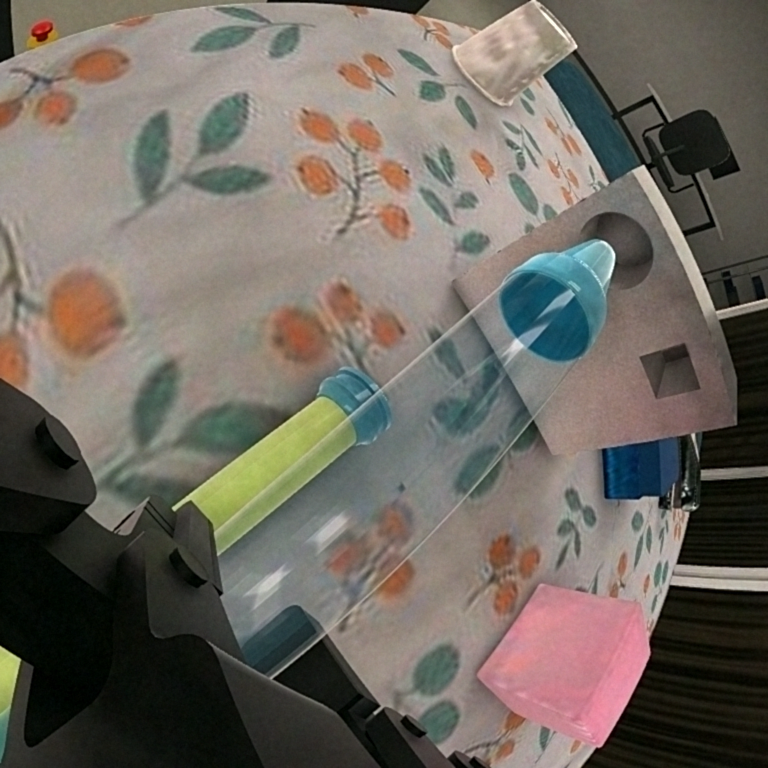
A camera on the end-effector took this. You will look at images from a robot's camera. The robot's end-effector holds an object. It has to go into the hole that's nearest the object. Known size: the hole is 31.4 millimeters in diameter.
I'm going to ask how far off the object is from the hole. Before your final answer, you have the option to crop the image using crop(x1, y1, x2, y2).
crop(400, 120, 710, 430)
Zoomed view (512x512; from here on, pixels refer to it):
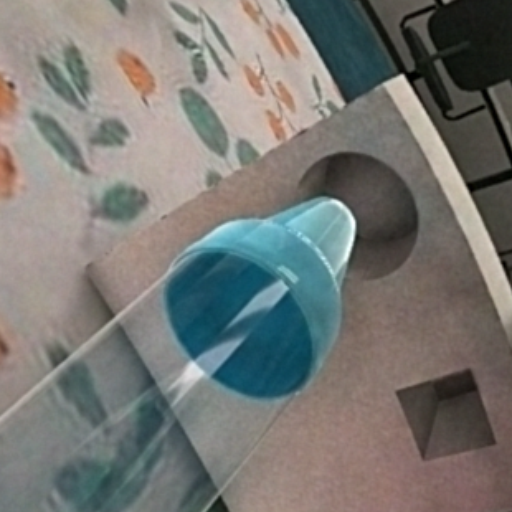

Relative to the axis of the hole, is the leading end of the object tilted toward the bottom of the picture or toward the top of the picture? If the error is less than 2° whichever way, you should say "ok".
up

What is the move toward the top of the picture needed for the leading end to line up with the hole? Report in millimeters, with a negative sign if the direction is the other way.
-1.2

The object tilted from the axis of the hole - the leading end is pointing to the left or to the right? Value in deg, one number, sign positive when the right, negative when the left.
+4
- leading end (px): (330, 222)
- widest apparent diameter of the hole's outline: 135 px
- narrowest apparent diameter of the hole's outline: 118 px
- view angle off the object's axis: 33°
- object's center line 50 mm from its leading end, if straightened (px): (255, 306)
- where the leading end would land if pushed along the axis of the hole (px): (343, 207)
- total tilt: 12°
